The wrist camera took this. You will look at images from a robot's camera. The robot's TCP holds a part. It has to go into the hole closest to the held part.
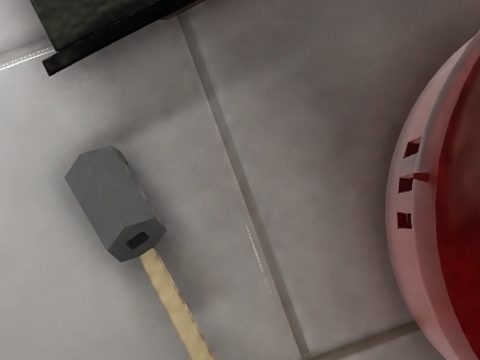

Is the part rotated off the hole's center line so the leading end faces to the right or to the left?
right
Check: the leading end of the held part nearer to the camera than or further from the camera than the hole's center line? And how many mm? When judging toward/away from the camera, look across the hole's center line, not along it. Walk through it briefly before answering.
Leading end at (149, 256), hole at (137, 240)
Gap along the axis ≈ 6.9 mm
Pushed straight in, it lands at (136, 236)
Its miss has a component of 4.0 px nearer to the camera
Scale that way ≈ 2.11 px/mm
Offset = 4.0 / 2.11 = 1.9 mm
Final answer: nearer, 1.9 mm
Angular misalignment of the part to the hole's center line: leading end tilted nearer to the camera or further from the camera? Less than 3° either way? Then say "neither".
further
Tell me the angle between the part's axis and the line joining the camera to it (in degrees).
45°
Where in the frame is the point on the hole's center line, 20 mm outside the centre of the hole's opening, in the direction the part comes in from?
(173, 300)
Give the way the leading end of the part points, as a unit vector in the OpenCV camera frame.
[-0.40, -0.65, 0.65]
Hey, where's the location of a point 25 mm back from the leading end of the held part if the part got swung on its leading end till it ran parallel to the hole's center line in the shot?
(196, 335)
